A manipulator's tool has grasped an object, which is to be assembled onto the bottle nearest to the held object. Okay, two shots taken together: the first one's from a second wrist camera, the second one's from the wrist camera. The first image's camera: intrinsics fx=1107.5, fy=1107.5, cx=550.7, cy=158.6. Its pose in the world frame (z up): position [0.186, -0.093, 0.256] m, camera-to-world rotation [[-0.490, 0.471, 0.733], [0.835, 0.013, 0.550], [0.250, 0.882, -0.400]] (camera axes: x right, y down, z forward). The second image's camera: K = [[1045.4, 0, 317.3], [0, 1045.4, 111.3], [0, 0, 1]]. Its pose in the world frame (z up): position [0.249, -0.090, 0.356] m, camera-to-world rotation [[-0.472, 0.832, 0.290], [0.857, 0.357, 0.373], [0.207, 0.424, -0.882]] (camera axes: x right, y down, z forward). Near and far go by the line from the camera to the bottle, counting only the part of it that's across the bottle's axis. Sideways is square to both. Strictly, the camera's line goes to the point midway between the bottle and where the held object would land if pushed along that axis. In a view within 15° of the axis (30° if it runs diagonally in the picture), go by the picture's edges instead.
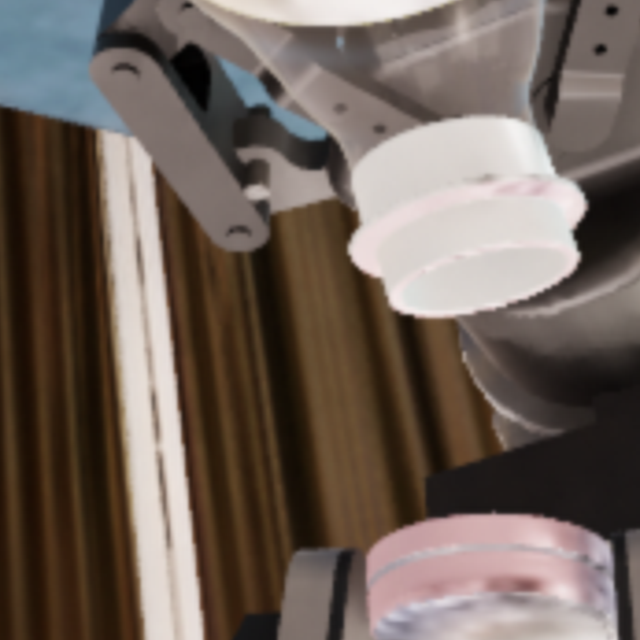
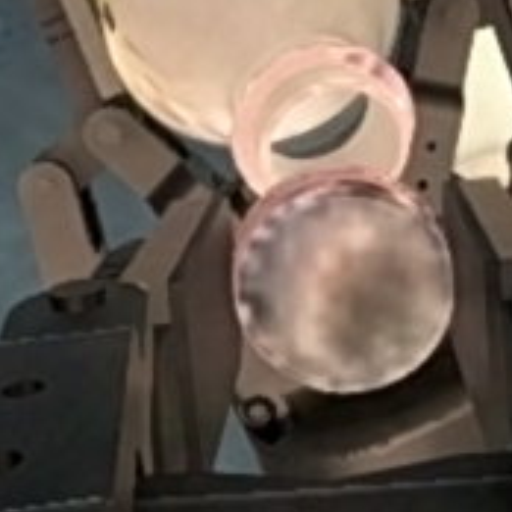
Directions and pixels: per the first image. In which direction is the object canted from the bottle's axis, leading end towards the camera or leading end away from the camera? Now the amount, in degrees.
Away, 16°

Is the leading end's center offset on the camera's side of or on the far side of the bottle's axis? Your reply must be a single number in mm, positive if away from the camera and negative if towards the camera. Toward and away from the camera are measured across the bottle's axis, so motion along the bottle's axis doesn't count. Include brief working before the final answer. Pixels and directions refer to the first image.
The first image: leading end at [491, 562], bottle at [485, 282]
The second image: leading end at [340, 268], bottle at [336, 151]
Let g be the gap along the axis, d the offset away from the first image's camera, and s the offset to the right in the first image
s ≈ -7.0 mm
In the first image it looks 31.2 mm out along the axis: 0.95 g + 0.31 d + 0.01 s = 31.2
In the second image it looks 14.0 mm out along the axis: 0.51 g + 0.8 d + 0.32 s = 14.0
Solving: g = 33.2 mm, d = -0.9 mm
=> -0.9

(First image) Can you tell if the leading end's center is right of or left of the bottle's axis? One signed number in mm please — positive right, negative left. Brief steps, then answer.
Leading end at [491, 562], bottle at [485, 282]
Gap along the axis ≈ 33.1 mm
Pushed straight on, it lands at [431, 293]
Its miss has a component of 55.2 px left
Scale that way ≈ 7.92 px/mm
Offset = 55.2 / 7.92 = 7.0 mm
=> -7.0

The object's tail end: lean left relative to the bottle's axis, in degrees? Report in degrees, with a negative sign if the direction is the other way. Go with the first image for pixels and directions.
+12

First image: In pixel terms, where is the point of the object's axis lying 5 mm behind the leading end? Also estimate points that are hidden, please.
[491, 607]

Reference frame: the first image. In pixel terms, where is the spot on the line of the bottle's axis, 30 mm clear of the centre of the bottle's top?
[543, 520]

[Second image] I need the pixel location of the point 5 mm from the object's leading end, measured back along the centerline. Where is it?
[340, 280]

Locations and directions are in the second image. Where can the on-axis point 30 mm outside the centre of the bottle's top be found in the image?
[385, 252]

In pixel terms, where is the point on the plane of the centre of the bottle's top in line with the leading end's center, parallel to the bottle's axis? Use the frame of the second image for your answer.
[293, 152]

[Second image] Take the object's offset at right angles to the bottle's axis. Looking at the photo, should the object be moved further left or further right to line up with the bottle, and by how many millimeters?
Further right, 6.3 mm

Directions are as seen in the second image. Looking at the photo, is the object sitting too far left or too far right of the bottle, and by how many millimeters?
Too far left, 6.3 mm

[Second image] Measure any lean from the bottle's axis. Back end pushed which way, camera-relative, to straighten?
Away from the camera.
